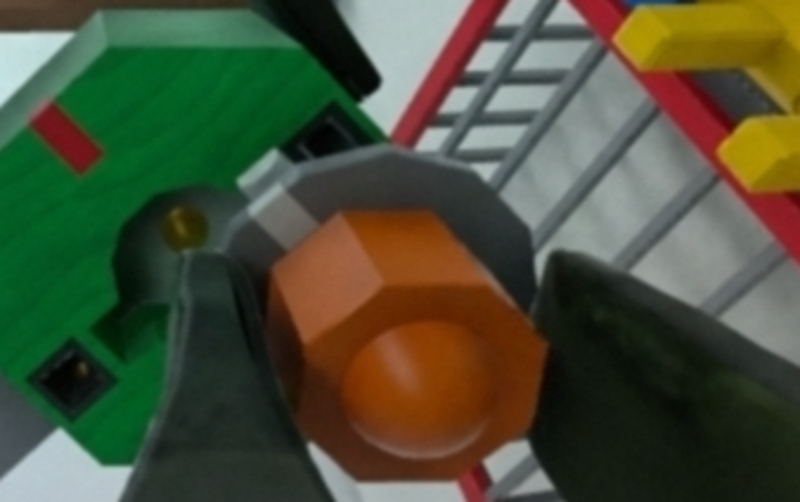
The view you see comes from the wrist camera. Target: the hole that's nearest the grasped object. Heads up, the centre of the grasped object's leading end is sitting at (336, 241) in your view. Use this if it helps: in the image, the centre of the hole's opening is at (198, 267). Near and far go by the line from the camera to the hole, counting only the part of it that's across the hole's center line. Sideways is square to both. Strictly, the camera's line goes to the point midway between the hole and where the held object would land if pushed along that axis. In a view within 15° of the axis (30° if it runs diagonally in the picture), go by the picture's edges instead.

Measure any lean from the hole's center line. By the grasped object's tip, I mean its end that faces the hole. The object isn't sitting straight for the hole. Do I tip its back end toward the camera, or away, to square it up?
Toward
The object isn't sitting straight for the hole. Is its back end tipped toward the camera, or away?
Away
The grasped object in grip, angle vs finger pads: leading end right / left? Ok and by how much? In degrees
1 degree right
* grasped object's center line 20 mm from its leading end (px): (383, 324)
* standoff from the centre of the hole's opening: 7.0 mm
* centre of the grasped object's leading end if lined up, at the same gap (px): (204, 286)
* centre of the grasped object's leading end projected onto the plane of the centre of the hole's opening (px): (323, 224)
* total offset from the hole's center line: 19.3 mm
